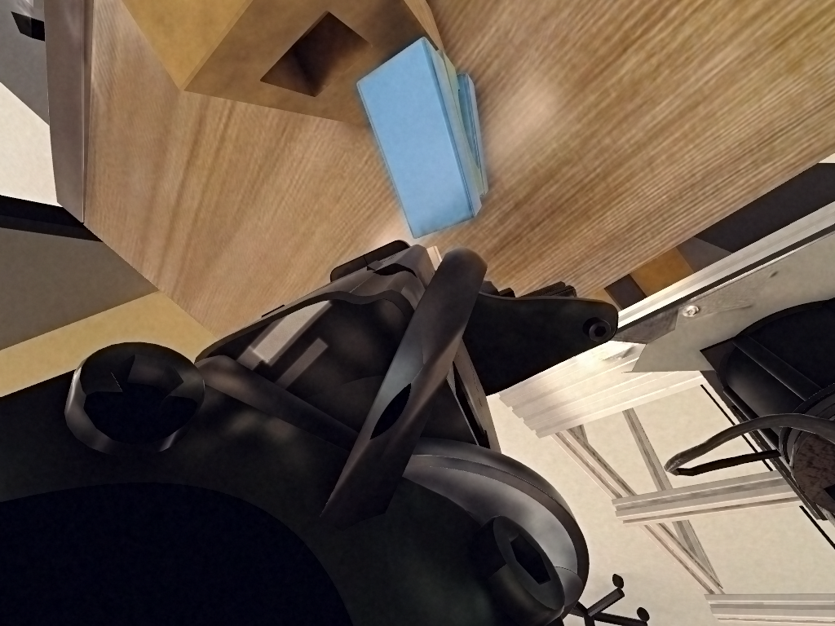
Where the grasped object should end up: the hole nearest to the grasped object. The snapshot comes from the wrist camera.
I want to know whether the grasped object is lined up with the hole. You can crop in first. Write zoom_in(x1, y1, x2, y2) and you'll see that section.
zoom_in(0, 0, 470, 470)
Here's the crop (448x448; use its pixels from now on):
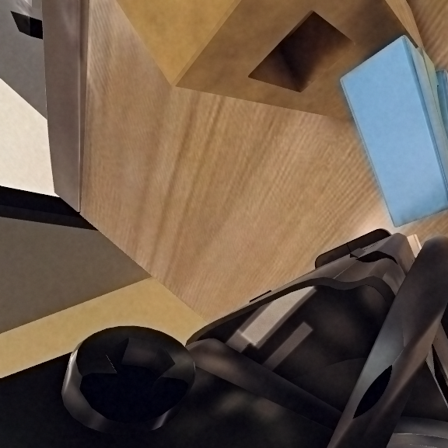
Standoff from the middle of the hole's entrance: 80.6 mm
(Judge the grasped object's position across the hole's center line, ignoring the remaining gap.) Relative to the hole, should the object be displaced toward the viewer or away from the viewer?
Away from the viewer
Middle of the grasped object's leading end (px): (387,246)
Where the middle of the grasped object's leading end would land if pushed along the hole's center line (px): (297,60)
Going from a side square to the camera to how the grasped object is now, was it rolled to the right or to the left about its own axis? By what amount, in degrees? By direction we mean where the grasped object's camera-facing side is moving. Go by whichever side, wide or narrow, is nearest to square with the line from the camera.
Left, 8 degrees
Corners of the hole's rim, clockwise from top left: (311,9), (356,44), (300,92), (246,77)
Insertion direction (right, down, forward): [-0.43, -0.84, -0.33]
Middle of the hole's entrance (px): (304,59)
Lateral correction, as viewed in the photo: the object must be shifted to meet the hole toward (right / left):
Right
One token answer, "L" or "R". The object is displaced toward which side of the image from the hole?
L
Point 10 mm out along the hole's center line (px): (318,87)
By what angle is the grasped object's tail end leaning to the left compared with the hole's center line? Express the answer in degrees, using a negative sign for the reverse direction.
1
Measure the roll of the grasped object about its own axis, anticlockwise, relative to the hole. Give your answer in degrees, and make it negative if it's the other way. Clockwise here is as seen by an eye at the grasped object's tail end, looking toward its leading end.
-17
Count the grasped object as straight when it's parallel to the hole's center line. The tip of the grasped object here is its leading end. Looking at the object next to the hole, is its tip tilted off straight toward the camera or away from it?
Its tip is tilted off away from the camera.
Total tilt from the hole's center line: 10 degrees
